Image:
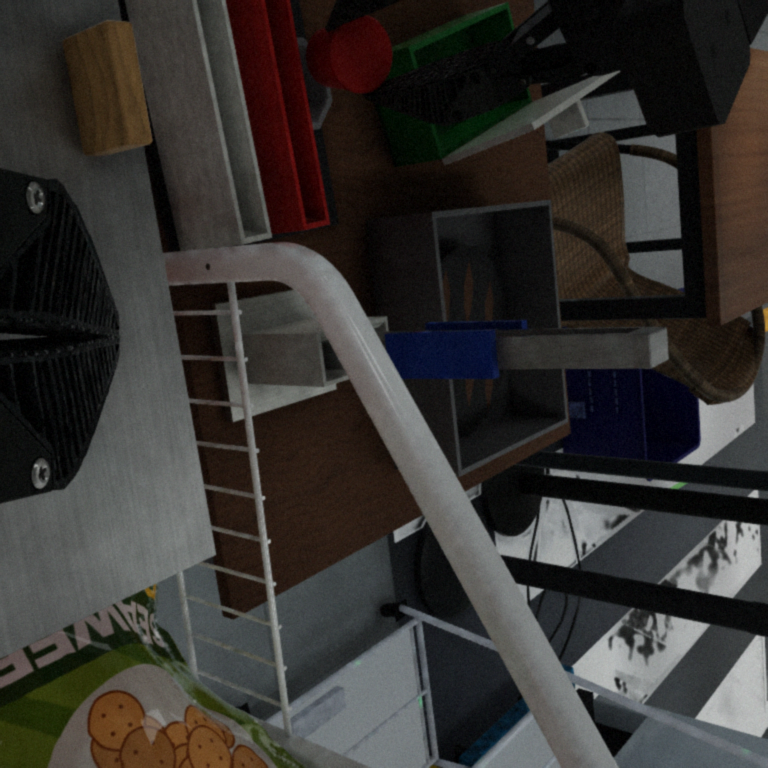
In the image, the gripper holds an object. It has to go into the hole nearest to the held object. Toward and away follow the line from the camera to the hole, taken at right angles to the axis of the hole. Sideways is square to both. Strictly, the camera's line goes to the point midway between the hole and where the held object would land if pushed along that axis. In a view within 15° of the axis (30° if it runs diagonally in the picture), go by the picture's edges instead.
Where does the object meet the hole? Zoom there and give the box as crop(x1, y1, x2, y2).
crop(200, 0, 430, 230)
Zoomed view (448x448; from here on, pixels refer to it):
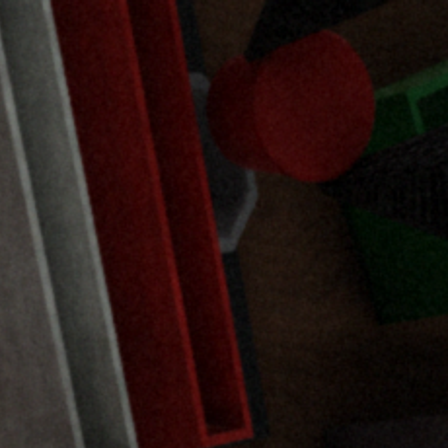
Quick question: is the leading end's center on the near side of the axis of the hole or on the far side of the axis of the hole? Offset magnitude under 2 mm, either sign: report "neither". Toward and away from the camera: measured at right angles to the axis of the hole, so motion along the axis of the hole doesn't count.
Near side
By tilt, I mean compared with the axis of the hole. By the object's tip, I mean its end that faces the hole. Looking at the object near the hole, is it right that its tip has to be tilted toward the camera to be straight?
Yes
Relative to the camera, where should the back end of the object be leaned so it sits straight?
Away from the camera
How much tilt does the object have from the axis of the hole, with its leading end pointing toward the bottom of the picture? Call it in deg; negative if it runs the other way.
-5
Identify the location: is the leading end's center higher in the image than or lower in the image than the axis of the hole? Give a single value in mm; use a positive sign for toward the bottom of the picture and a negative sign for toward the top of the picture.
-10
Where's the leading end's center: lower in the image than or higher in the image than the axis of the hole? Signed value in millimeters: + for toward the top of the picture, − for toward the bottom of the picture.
10
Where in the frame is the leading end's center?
(253, 112)
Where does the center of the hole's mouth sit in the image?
(194, 164)
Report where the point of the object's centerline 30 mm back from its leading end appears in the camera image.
(309, 106)
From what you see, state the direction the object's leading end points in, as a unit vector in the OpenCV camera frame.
[-0.57, -0.24, 0.79]
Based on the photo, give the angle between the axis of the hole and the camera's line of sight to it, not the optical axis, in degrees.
46 deg
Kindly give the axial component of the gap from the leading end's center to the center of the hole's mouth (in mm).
38 mm
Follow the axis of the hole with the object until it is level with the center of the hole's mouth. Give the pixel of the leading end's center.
(165, 138)
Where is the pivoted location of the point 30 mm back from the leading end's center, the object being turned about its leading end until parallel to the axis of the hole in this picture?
(330, 89)
